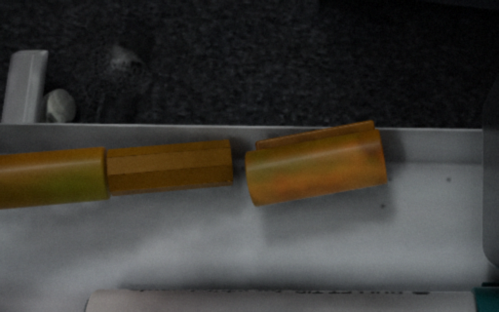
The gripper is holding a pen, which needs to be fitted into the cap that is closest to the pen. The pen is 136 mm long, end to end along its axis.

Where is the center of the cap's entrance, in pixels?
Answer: (251, 179)
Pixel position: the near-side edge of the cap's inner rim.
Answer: (246, 180)
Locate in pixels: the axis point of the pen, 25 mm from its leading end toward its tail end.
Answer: (146, 169)
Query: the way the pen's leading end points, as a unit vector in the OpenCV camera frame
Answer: [0.99, -0.08, 0.09]
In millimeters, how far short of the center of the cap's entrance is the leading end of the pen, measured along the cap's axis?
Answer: 6 mm
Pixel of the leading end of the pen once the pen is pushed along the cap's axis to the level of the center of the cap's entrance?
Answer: (250, 159)
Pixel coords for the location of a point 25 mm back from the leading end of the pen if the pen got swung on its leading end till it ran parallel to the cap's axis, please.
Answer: (151, 176)
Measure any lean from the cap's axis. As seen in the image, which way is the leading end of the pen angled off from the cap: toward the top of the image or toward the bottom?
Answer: bottom
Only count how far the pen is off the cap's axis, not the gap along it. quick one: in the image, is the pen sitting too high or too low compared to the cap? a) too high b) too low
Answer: a
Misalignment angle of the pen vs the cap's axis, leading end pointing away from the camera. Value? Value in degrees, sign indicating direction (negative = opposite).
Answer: 15
